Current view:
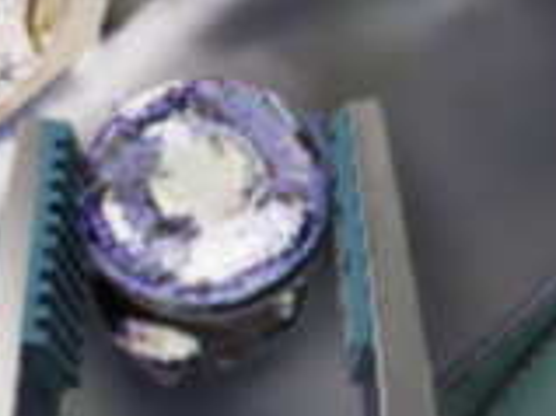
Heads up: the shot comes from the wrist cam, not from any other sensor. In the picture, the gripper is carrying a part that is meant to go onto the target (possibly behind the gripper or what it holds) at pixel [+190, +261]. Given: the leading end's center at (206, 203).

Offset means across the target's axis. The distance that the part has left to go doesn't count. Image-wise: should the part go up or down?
Down
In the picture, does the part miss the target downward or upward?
It misses upward in the picture.
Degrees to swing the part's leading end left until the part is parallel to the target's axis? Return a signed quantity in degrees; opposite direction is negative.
-7
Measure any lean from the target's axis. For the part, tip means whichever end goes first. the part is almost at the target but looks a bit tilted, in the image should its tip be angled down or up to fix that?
its tip should be angled up.
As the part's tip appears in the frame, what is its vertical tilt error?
Tip tilted down
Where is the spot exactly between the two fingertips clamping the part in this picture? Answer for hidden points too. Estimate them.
(202, 152)
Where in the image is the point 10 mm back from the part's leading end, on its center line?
(202, 182)
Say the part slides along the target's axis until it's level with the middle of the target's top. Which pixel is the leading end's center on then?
(214, 207)
